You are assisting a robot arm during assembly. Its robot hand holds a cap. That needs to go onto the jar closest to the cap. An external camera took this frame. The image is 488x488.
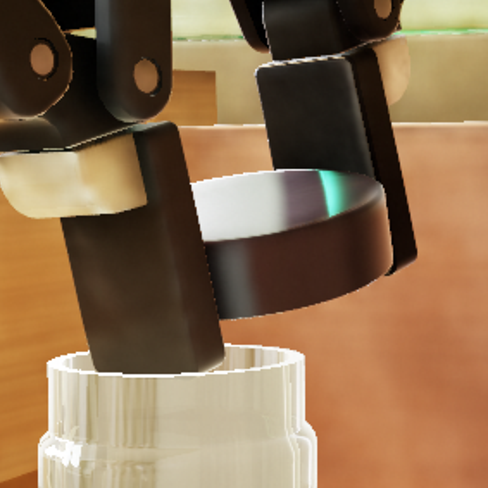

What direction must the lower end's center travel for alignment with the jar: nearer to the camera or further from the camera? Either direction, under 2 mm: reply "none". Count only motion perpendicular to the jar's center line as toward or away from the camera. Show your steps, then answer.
Lower end at (255, 276), jar at (176, 357)
Gap along the axis ≈ 10.9 mm
Pushed straight on, it lands at (257, 344)
Its miss has a component of 9.8 px further from the camera
Scale that way ≈ 0.77 px/mm
Offset = 9.8 / 0.77 = 12.7 mm
=> Nearer
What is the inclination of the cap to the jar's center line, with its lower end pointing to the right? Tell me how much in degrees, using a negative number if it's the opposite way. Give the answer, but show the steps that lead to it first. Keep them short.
Lower end at (255, 276)
10 mm back along its center line: (246, 215)
If it were straight, that would be at (253, 213)
The difference has a component of 7.2 px to the left
At about 6.35 px/mm, that's 7.2 / 6.35 = 1.1 mm
Its top leans asin(1.1 / 10) = 6° that way, so its lower end points to the right
=> +6
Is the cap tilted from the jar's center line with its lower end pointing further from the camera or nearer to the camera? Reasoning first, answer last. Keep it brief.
If it were straight, the cap would be seen about 85° from end-on
It's seen about 74° from end-on
Its top leans 85 - 74 = 11° nearer to the camera, so its lower end points further from the camera
=> Further
